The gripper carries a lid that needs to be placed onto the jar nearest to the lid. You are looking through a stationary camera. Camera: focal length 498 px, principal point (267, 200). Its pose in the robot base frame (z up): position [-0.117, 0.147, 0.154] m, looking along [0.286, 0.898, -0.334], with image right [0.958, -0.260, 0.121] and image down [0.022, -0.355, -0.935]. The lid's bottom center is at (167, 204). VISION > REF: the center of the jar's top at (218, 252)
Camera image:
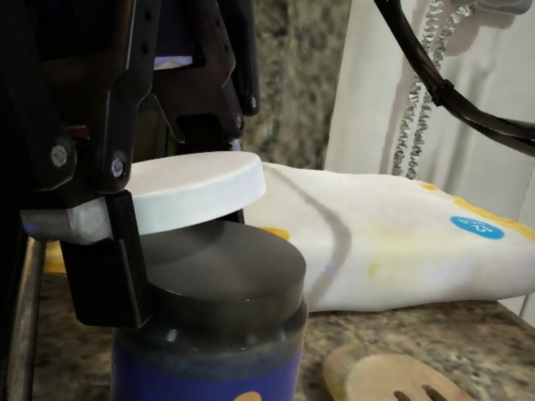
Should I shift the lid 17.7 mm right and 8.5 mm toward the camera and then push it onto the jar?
No. Tilt the lid's rear end 14.7° right and 6.9° toward the camera, pivoting on its bottom. Then make that move, and guide it straight on.
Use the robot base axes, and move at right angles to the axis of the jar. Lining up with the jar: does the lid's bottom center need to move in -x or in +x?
+x
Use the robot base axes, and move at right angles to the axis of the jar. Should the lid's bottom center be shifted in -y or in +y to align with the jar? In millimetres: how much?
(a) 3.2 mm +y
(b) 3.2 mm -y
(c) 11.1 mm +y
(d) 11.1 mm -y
d
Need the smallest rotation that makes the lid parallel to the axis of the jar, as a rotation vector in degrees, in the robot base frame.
[9, 14, 0]
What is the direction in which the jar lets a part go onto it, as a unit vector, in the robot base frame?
[0.00, 0.00, -1.00]
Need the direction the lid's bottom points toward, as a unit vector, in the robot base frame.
[0.23, -0.15, -0.96]
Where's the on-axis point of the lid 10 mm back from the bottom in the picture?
(161, 174)
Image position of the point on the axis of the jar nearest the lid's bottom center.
(221, 217)
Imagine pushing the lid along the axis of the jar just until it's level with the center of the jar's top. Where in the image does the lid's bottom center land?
(165, 238)
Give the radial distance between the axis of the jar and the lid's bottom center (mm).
19.6 mm
